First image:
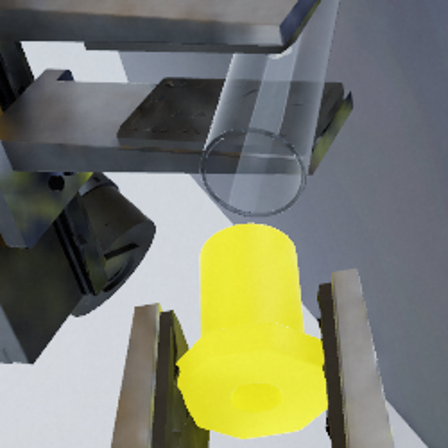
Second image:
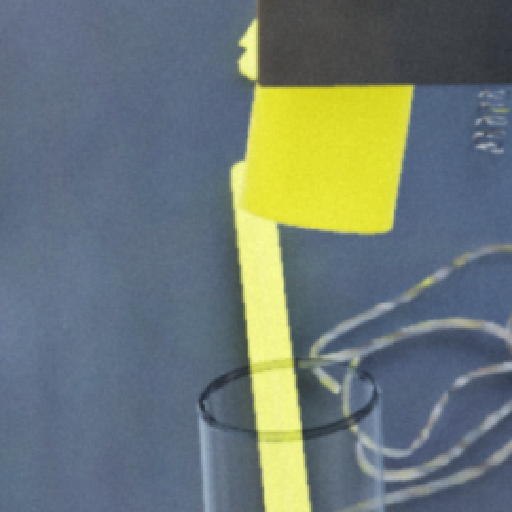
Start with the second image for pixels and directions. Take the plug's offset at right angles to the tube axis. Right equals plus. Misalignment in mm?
4 mm
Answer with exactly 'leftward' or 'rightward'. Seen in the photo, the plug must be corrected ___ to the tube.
leftward
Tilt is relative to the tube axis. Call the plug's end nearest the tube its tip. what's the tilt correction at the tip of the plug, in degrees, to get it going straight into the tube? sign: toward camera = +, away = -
-9°
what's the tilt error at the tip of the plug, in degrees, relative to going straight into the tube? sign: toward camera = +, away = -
+9°
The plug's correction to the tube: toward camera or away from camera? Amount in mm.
Toward camera, 1 mm.
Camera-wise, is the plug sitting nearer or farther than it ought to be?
farther
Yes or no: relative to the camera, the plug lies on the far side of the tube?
Yes
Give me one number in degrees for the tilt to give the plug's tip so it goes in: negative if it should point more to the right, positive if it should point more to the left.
-12°
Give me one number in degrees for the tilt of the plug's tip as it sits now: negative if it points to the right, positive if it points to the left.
+12°
